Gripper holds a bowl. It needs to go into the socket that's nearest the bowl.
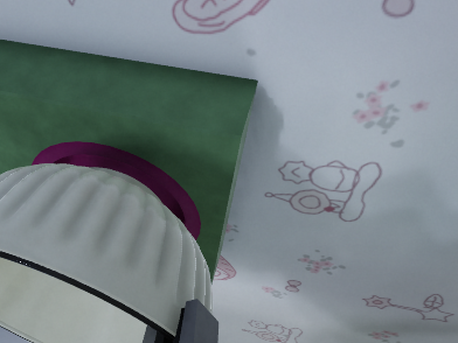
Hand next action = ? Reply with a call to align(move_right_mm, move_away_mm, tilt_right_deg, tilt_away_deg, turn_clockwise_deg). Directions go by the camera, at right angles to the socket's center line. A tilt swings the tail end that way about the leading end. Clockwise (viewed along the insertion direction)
align(-1.0, 32.9, 2, -3, 0)
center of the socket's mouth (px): (113, 207)
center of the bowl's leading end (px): (118, 202)
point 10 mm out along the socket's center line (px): (106, 222)
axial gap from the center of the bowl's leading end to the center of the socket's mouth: 16.5 mm
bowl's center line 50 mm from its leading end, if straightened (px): (75, 300)
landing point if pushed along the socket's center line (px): (130, 174)
